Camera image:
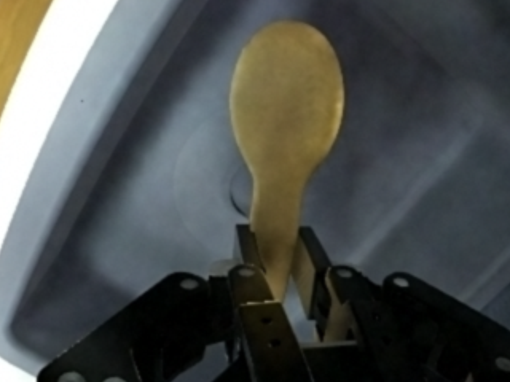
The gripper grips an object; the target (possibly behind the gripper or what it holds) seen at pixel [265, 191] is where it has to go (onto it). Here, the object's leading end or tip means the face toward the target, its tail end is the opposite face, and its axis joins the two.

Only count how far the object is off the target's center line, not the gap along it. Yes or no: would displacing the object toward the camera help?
No
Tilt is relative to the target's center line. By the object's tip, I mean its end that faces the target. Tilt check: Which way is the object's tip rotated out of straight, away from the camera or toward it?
The tip is rotated 2° away from the camera.
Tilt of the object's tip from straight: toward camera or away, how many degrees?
Away, 2°
